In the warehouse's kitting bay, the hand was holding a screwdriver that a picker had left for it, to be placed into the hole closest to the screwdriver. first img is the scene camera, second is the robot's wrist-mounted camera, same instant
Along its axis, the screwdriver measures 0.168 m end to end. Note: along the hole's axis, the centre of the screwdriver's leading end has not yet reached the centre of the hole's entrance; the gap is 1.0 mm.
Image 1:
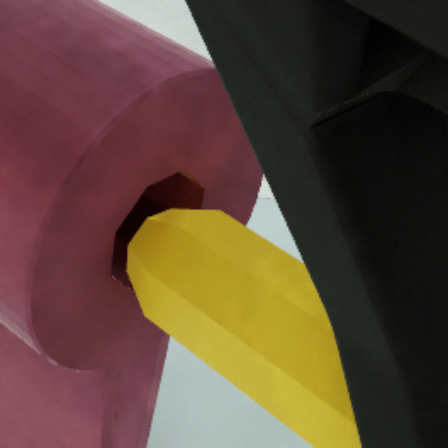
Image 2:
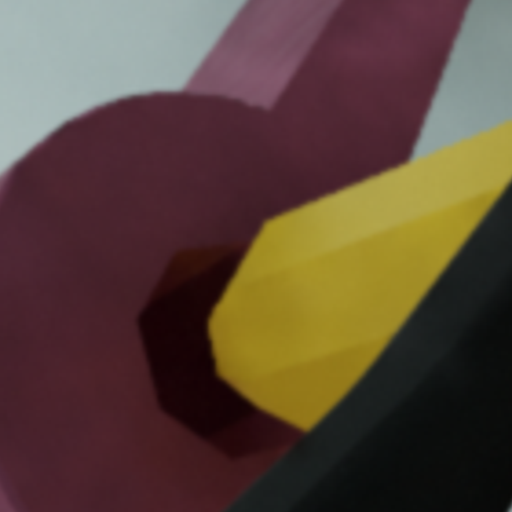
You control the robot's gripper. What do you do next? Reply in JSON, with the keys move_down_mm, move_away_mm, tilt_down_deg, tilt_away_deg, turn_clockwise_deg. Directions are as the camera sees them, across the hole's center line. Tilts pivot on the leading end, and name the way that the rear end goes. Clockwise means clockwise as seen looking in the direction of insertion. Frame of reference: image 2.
{"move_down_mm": -0.5, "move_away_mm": -1.8, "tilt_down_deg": -7, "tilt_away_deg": 1, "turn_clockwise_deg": 0}
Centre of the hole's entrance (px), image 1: [158, 231]
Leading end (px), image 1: [156, 245]
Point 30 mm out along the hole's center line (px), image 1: [319, 338]
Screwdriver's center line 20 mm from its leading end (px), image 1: [252, 312]
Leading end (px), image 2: [264, 338]
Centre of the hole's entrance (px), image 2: [240, 346]
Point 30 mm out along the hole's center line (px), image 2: [451, 226]
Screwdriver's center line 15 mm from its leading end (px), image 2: [370, 302]
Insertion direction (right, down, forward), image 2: [-0.68, 0.43, 0.59]
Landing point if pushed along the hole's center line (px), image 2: [258, 342]
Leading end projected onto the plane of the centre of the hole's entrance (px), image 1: [151, 242]
